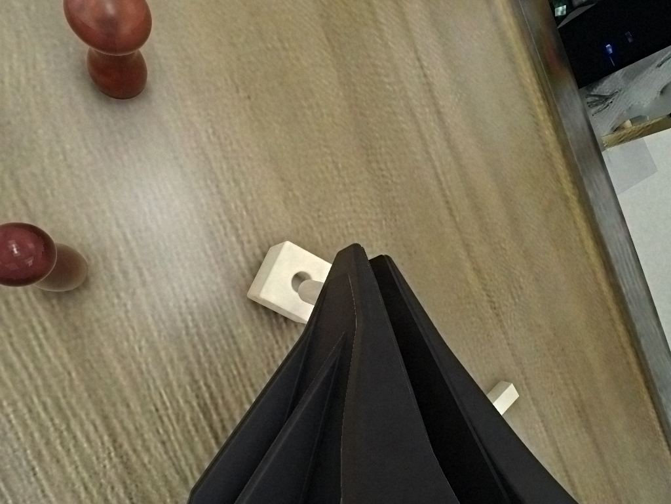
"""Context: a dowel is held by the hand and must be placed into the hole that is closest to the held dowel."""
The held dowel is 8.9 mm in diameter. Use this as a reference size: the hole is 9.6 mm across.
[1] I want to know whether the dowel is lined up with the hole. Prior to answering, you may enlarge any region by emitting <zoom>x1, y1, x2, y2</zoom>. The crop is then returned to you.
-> <zoom>240, 240, 340, 340</zoom>
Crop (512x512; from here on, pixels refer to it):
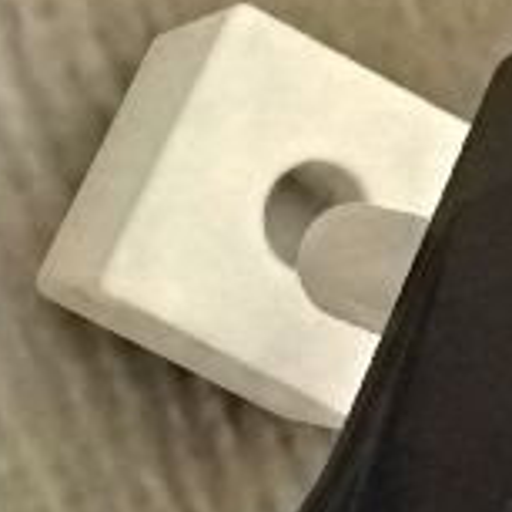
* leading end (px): (352, 261)
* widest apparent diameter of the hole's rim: 117 px
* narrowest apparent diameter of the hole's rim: 109 px
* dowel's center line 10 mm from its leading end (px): (395, 274)
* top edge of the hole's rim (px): (316, 159)
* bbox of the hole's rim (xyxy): [263, 159, 373, 276]
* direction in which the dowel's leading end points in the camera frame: [-0.36, -0.01, 0.93]
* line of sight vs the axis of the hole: 19 degrees
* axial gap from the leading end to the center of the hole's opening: 27.5 mm
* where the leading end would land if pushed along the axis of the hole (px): (244, 263)
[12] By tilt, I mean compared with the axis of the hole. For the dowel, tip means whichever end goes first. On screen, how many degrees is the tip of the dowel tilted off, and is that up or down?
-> 6°, up
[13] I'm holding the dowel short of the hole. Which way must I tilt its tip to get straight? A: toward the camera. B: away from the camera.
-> A
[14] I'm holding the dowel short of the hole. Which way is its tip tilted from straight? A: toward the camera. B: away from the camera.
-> B
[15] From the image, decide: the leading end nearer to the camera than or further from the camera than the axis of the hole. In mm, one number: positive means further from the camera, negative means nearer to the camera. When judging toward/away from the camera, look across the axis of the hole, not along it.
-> -7.1
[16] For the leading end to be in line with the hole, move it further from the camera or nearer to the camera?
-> further
